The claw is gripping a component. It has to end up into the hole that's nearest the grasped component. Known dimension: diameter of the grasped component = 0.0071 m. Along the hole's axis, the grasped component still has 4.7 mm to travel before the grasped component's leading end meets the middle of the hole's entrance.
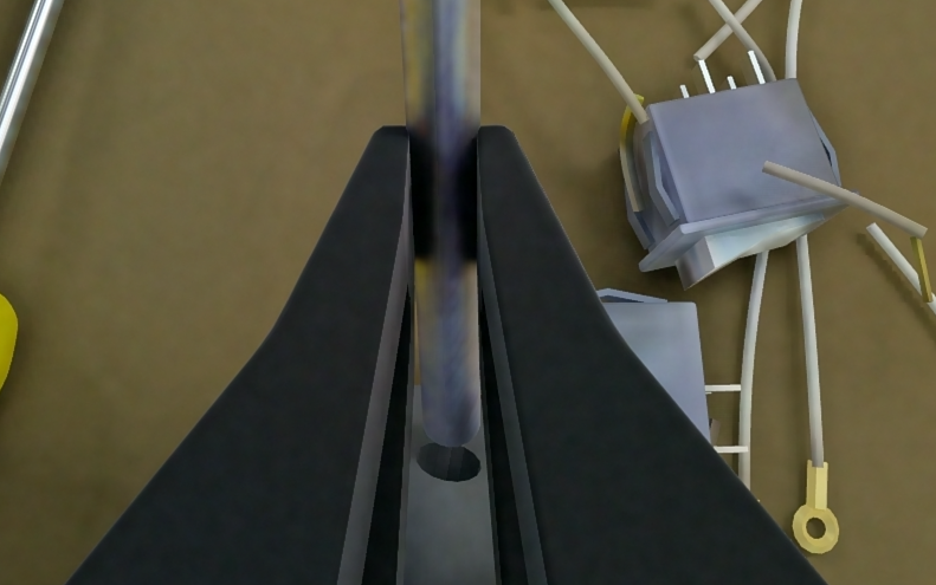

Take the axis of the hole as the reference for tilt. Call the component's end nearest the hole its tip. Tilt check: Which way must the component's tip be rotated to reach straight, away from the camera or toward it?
The tip must be rotated 23° toward the camera.
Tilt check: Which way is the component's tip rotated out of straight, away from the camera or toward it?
The tip is rotated 23° away from the camera.
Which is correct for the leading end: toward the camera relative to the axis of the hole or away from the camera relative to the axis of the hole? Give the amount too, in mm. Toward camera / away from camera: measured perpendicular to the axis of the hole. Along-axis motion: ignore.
0.2 mm away
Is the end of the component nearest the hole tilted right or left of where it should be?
right
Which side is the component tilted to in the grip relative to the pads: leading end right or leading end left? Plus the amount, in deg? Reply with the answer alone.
0°
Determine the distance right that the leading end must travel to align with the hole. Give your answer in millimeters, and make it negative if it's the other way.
0.3
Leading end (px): [451, 426]
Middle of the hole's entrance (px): [448, 461]
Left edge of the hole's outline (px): [415, 454]
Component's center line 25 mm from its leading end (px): [447, 287]
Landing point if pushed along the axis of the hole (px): [445, 459]
